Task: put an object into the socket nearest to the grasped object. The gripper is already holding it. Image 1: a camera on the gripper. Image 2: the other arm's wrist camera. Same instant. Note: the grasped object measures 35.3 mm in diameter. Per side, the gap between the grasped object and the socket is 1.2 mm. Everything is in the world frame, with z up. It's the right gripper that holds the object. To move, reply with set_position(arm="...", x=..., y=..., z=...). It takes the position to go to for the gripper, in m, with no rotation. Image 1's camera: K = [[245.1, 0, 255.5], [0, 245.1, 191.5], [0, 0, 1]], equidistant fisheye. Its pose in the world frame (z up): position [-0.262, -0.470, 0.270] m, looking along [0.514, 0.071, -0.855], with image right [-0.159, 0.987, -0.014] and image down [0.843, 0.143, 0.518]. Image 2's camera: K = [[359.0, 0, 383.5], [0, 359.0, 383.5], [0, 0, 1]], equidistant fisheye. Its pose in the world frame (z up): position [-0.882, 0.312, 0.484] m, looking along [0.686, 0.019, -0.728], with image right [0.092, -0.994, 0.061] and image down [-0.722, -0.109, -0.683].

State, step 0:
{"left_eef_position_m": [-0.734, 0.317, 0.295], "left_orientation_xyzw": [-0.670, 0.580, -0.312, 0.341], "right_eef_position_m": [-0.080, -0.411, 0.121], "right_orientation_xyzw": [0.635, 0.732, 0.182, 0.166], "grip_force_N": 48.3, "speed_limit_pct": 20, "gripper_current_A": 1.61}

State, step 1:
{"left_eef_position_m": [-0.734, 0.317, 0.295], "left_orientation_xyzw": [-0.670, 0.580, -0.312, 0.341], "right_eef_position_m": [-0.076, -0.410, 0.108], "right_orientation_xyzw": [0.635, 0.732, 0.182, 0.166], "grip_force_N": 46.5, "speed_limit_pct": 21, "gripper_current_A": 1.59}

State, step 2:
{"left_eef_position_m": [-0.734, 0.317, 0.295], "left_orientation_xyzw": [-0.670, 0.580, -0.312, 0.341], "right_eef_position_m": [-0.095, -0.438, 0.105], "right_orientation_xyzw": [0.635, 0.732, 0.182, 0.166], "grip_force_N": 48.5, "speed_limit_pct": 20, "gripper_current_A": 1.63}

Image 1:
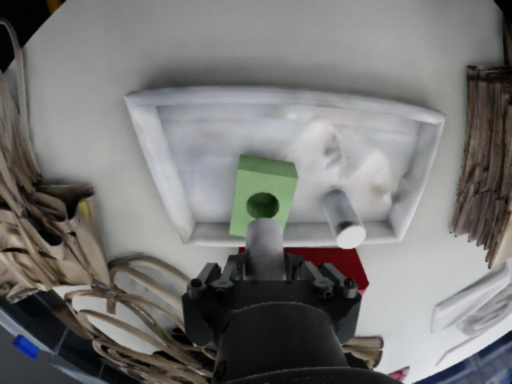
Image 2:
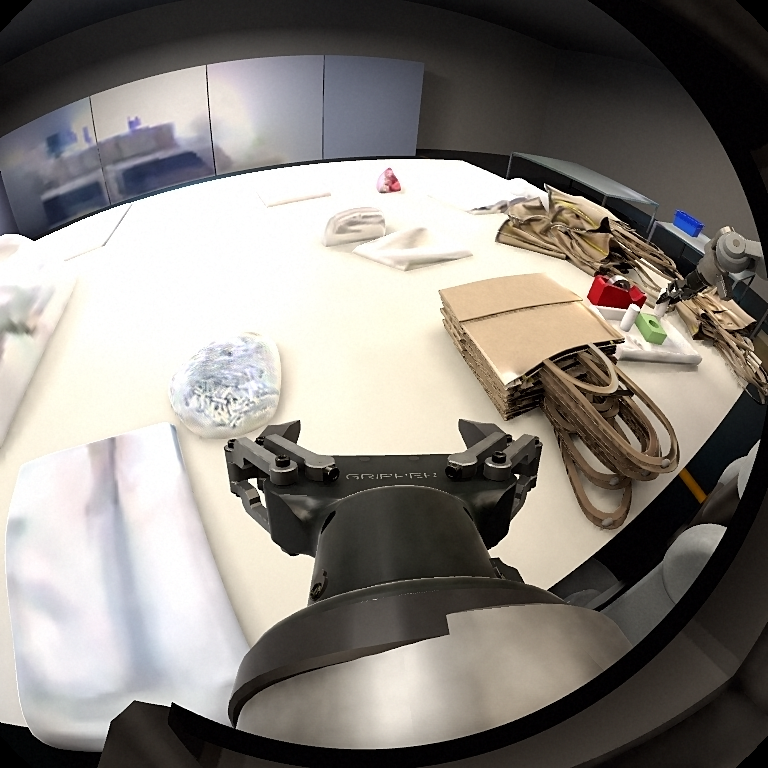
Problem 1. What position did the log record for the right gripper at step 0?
[-0.080, -0.411, 0.121]
